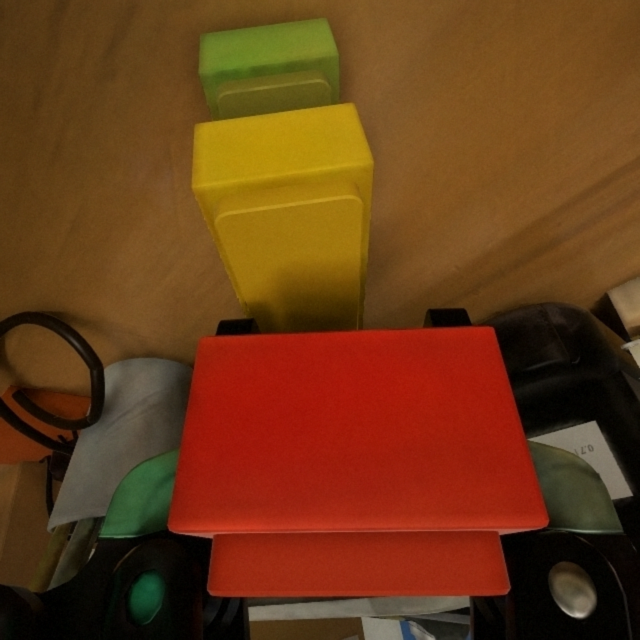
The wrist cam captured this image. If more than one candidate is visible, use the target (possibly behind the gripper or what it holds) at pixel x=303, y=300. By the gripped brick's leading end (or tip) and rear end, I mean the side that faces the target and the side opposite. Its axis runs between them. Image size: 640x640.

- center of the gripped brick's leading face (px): (345, 418)
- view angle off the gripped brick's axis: 72.8°
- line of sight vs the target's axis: 55.5°
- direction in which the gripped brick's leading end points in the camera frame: [-0.01, -0.85, 0.52]
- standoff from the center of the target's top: 31 mm
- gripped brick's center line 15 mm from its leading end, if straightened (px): (361, 512)
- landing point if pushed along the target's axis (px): (321, 279)
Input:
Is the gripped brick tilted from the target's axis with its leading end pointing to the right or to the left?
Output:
right
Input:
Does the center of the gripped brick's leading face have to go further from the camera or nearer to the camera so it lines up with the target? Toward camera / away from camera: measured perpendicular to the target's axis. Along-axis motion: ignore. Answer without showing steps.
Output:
further
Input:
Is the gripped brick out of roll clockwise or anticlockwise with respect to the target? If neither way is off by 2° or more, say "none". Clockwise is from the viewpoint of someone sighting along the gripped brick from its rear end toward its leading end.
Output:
none
